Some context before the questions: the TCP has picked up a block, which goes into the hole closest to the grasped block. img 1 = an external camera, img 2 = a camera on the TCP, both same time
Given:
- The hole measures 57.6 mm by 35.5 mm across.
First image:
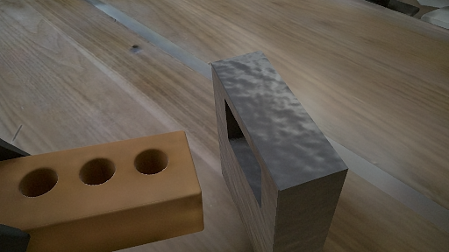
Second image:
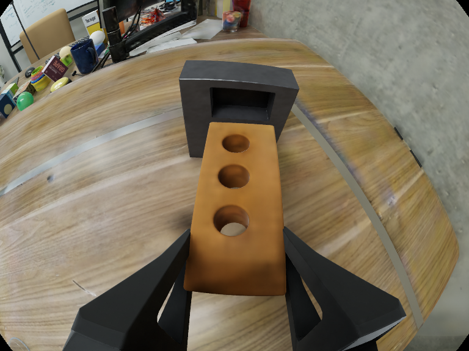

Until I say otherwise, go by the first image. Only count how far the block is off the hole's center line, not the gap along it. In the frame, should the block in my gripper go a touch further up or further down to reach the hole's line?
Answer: up
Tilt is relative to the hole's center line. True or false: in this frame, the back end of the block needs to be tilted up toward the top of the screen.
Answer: False
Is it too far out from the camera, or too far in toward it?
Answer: Too far out from the camera, 6.7 mm.
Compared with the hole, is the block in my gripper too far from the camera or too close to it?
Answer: It's too far from the camera.
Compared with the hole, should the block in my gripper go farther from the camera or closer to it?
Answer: It should go closer to the camera.
